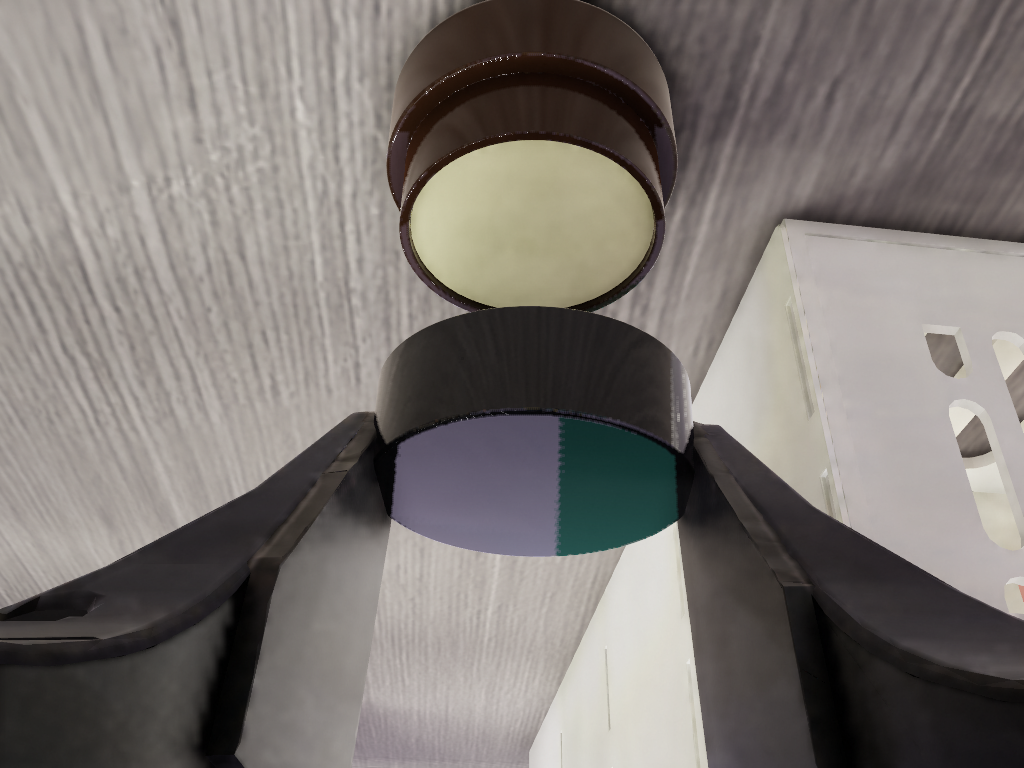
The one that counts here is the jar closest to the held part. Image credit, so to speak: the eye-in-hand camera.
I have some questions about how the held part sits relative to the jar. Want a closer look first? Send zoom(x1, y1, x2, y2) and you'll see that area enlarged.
zoom(340, 100, 880, 640)
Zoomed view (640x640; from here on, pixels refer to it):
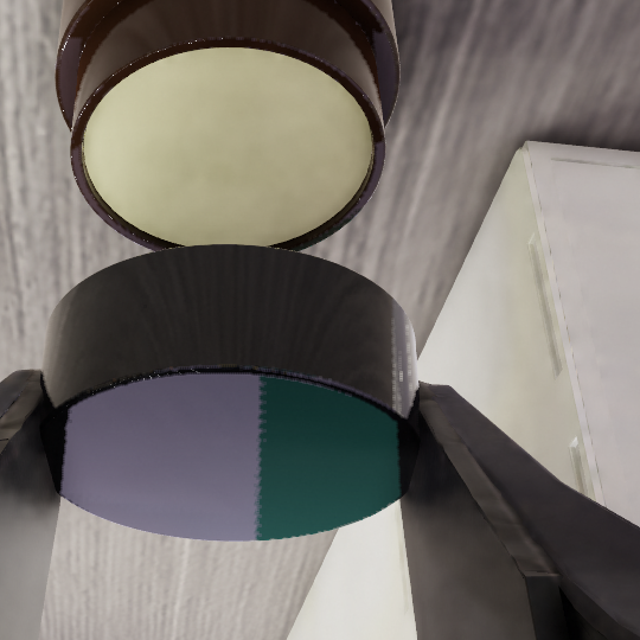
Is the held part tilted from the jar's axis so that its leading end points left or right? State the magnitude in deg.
1 degree right
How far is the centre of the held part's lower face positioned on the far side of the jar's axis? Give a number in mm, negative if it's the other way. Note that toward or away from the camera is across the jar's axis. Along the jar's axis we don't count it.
10
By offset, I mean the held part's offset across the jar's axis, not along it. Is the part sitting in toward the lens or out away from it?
out
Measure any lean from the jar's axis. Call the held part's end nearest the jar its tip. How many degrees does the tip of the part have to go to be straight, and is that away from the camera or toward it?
5°, away from the camera
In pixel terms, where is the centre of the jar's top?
(227, 163)
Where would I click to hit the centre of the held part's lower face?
(229, 352)
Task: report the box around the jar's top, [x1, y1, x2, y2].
[68, 37, 386, 265]
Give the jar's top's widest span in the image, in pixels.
318
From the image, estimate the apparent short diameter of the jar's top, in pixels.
227
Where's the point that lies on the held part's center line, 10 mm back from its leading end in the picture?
(227, 424)
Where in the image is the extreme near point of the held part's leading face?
(228, 242)
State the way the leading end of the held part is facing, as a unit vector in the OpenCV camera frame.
[0.03, -0.85, 0.53]
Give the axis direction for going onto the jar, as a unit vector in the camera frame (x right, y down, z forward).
[0.01, -0.80, 0.60]
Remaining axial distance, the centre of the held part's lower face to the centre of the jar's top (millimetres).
22 mm
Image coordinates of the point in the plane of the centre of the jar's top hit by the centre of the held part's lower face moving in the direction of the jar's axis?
(228, 218)
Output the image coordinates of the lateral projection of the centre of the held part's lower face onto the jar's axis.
(228, 299)
